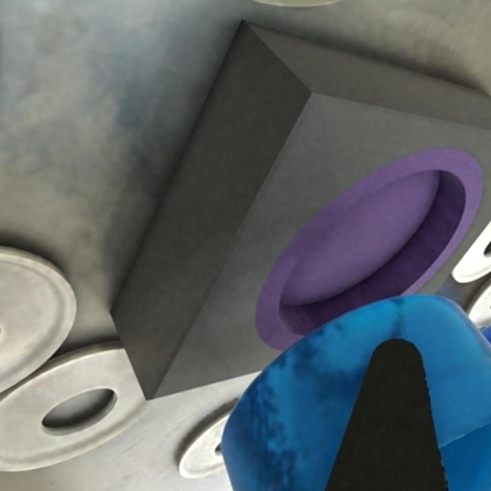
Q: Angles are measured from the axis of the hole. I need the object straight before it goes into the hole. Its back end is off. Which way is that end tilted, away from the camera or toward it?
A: Toward the camera.
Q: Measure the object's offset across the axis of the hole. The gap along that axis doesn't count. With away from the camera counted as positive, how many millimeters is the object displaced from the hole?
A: -18.0 mm
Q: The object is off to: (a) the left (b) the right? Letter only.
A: a
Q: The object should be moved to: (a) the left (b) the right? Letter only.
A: b
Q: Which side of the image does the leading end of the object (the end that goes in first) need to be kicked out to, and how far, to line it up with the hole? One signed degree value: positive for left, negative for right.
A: 4.5°
